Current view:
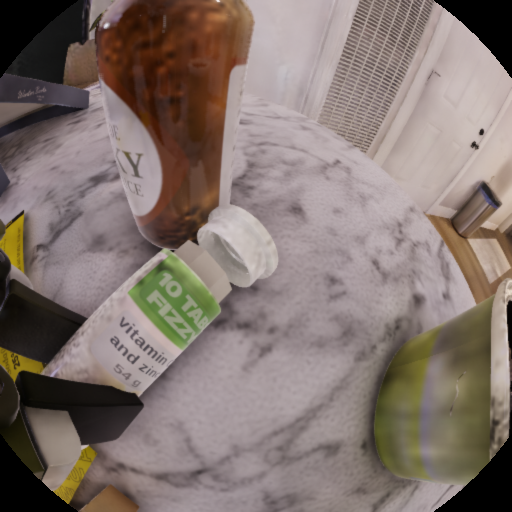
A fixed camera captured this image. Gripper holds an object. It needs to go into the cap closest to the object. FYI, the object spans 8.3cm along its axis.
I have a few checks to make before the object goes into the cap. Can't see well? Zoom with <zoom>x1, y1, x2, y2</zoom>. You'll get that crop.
<zoom>20, 160, 260, 400</zoom>
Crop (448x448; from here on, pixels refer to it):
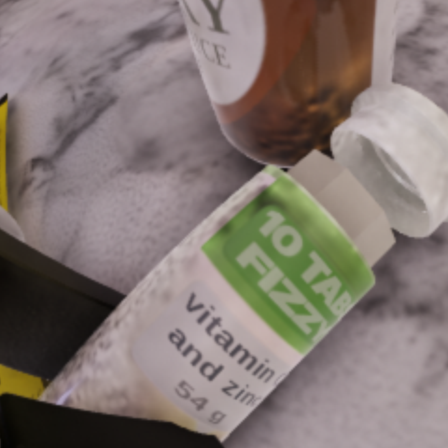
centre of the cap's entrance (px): (378, 186)
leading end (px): (349, 199)
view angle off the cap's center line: 68°
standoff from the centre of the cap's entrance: 7.0 mm
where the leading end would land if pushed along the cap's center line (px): (374, 176)
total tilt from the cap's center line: 1°
